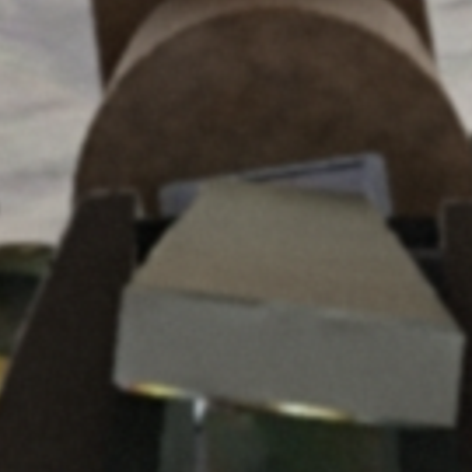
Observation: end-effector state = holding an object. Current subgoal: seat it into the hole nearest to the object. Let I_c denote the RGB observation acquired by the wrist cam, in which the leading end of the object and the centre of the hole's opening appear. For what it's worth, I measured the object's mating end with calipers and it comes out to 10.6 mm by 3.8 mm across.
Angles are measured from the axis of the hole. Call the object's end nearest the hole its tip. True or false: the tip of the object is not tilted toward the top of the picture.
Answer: True

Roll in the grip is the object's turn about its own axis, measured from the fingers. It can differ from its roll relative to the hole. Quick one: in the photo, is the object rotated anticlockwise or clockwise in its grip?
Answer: It's rotated clockwise in its grip.

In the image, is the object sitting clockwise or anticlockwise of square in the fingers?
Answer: clockwise

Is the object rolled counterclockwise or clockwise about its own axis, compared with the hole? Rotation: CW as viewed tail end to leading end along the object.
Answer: clockwise

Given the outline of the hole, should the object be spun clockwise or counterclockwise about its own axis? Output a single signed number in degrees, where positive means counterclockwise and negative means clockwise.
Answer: +14.6
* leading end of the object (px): [284, 218]
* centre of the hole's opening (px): [276, 213]
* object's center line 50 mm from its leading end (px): [285, 350]
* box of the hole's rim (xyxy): [173, 160, 380, 267]
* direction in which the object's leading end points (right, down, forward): [0.00, 0.03, 1.00]
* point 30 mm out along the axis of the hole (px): [277, 342]

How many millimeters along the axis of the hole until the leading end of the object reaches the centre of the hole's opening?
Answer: Unclear from nearly end-on: about 0 to 7 mm. A side view would help.
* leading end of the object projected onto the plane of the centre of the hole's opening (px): [284, 208]
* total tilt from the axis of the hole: 5.8°
